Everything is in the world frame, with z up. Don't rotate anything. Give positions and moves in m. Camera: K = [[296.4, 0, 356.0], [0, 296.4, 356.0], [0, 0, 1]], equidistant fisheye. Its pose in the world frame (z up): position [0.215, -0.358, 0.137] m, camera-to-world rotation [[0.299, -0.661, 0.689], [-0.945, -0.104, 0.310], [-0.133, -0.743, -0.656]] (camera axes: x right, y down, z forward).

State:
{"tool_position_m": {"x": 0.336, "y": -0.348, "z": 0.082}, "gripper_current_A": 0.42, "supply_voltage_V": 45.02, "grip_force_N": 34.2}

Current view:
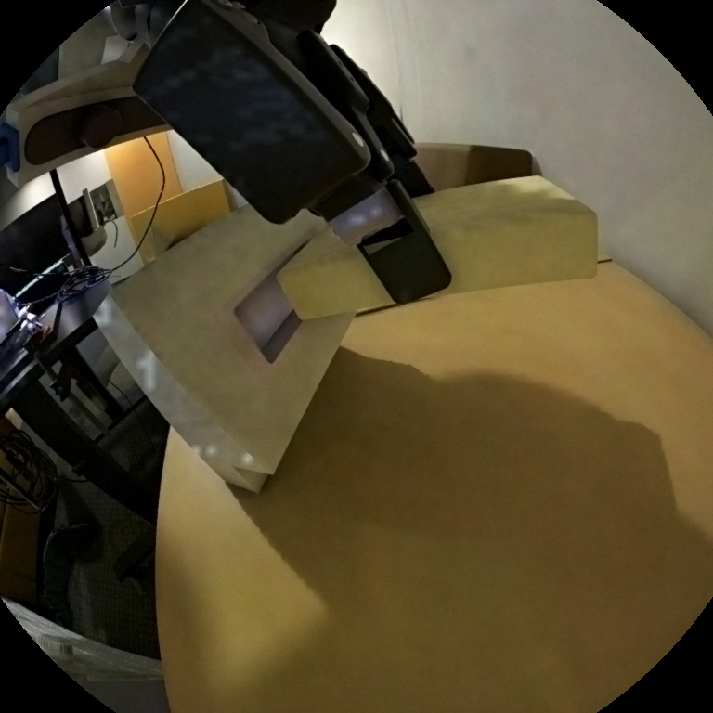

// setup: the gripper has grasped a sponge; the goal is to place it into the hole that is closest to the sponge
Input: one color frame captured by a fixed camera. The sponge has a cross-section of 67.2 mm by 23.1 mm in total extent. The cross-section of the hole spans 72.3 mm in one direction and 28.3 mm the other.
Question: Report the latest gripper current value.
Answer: 0.42 A

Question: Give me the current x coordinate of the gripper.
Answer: 0.336

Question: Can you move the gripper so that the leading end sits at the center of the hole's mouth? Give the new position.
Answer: {"x": 0.320, "y": -0.341, "z": 0.075}
